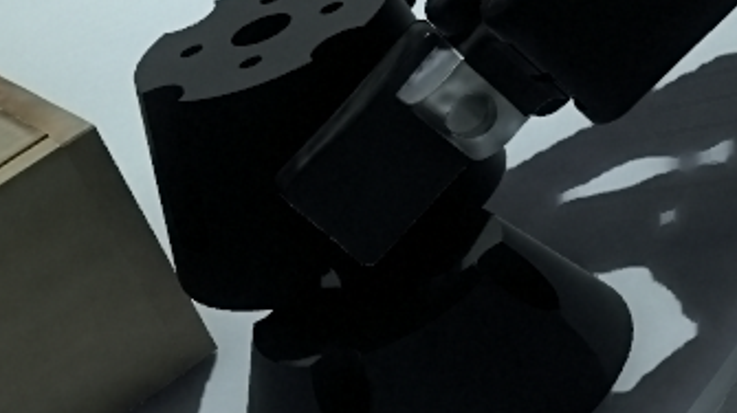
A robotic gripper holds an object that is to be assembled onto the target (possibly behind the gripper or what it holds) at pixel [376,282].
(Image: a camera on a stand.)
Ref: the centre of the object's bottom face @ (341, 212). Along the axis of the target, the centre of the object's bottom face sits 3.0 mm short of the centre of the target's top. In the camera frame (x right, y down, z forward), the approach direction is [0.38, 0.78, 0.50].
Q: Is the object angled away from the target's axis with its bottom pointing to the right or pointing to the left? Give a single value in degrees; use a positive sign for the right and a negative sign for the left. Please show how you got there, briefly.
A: Bottom at (341, 212)
30 mm back along its center line: (277, 66)
If it were straight, that would be at (268, 71)
The difference has a component of 9.9 px to the right
At about 5.78 px/mm, that's 9.9 / 5.78 = 1.7 mm
Its back end leans asin(1.7 / 30) = 3° that way, so its bottom points to the left
Final answer: -3
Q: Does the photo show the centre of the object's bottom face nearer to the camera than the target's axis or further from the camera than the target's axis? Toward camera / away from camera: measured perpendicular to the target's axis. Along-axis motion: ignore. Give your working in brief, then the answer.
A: Bottom at (341, 212), target at (376, 282)
Gap along the axis ≈ 3.0 mm
Pushed straight on, it lands at (348, 226)
Its miss has a component of 62.5 px further from the camera
Scale that way ≈ 2.42 px/mm
Offset = 62.5 / 2.42 = 25.8 mm
Final answer: Further
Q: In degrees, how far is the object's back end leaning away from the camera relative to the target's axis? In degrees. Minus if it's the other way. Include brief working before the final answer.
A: Bottom at (341, 212)
30 mm back along its center line: (277, 66)
If it were straight, that would be at (268, 71)
The difference has a component of 0.5 px further from the camera
At about 2.13 px/mm, that's 0.5 / 2.13 = 0.2 mm
Its back end leans asin(0.2 / 30) = 0° that way
Final answer: 0
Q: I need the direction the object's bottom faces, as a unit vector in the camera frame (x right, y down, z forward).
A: [0.33, 0.81, 0.50]
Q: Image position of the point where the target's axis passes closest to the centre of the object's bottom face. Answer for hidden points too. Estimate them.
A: (369, 268)
